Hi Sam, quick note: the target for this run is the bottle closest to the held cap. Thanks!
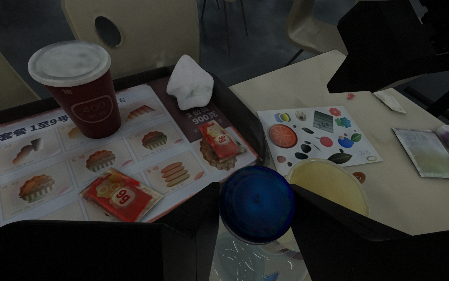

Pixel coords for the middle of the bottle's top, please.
[281, 218]

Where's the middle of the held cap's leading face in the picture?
[253, 207]

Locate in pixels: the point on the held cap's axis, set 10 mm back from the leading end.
[256, 203]

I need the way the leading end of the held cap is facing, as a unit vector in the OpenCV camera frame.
[-0.01, 0.46, 0.89]

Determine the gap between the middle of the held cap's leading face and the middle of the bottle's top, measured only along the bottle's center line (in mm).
14.2

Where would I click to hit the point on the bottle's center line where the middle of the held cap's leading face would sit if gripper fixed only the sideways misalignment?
[291, 209]

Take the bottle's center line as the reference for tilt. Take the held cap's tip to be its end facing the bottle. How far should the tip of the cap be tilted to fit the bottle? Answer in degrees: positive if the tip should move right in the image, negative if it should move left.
-7°

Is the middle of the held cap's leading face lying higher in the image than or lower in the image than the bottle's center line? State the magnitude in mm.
0.2 mm higher

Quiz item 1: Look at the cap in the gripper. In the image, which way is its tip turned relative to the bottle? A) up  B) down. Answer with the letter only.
A
